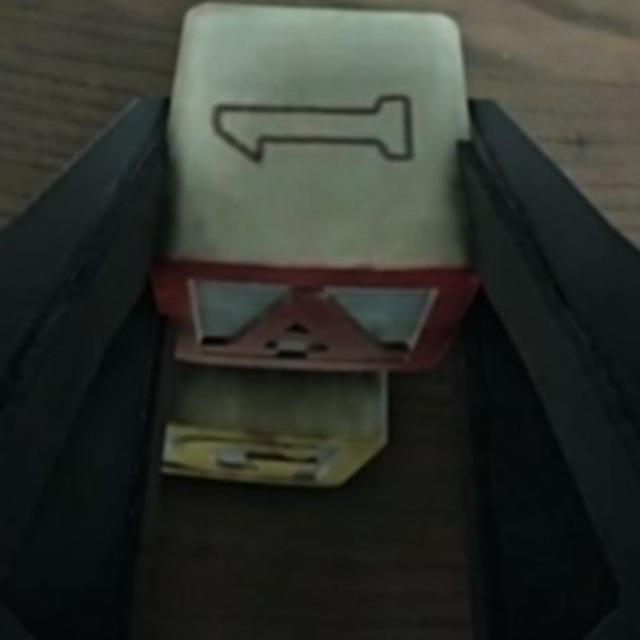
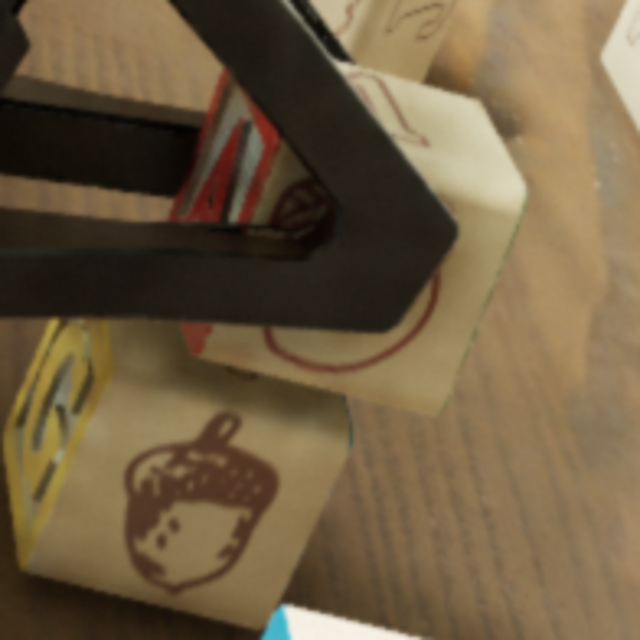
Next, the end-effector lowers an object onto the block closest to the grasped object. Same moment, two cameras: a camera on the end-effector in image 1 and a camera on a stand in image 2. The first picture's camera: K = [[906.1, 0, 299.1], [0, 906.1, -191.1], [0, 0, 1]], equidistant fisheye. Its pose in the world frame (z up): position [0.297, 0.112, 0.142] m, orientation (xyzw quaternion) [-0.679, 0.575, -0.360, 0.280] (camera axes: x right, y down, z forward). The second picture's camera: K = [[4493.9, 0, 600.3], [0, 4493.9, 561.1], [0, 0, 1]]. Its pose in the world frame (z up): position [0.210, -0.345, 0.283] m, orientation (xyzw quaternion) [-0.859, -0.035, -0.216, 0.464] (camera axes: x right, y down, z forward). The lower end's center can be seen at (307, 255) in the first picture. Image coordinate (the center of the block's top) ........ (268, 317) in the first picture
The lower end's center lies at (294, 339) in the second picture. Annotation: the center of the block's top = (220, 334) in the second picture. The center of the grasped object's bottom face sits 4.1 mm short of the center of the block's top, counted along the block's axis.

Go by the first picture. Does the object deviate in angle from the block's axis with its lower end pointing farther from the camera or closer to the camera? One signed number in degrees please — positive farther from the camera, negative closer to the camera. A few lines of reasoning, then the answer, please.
Lower end at (307, 255)
30 mm back along its center line: (321, 126)
If it were straight, that would be at (361, 124)
The difference has a component of 14.0 px closer to the camera
At about 8.38 px/mm, that's 14.0 / 8.38 = 1.7 mm
Its top leans asin(1.7 / 30) = 3° that way, so its lower end points farther from the camera
Answer: 3
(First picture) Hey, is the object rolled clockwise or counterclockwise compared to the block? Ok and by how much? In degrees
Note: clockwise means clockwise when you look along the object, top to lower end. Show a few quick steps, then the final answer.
Across its lower end, its midline runs from (188, 248) to (425, 258)
Matched to the block, that would run from (188, 247) to (425, 258)
So it's rolled about 0°
Answer: 0 deg
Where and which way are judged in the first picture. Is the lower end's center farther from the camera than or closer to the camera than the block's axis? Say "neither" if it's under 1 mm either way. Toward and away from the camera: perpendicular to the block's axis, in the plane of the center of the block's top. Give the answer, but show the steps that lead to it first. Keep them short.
The first picture: lower end at (307, 255), block at (268, 317)
The second picture: lower end at (294, 339), block at (220, 334)
Let g be the gap along the axis, d the offset away from the first picture's camera, and s the offset to the right in the first picture
s ≈ 1.5 mm
In the first picture it looks 8.9 mm out along the axis: 0.39 g + 0.92 d - 0.02 s = 8.9
In the second picture it looks 3.0 mm out along the axis: 0.88 g + 0.01 d - 0.47 s = 3.0
Solving: g = 4.1 mm, d = 8.0 mm
Answer: farther
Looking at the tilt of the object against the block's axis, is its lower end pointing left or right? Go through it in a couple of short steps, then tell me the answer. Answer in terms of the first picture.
Lower end at (307, 255)
30 mm back along its center line: (321, 126)
If it were straight, that would be at (361, 124)
The difference has a component of 37.5 px left
At about 10.43 px/mm, that's 37.5 / 10.43 = 3.6 mm
Its top leans asin(3.6 / 30) = 7° that way, so its lower end points right
Answer: right
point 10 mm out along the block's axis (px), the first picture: (280, 286)
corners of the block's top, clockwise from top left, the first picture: (163, 195), (384, 221), (387, 442), (131, 419)
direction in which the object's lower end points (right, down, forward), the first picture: [-0.04, 0.80, 0.60]
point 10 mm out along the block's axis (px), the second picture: (252, 265)
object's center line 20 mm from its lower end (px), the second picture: (353, 187)
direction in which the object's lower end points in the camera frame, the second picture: [-0.36, 0.85, 0.37]
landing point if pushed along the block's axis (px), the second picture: (281, 368)
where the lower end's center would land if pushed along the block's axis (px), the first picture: (301, 269)
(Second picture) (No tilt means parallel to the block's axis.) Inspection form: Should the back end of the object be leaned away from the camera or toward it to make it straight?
The back end should be leaned 7° toward the camera.
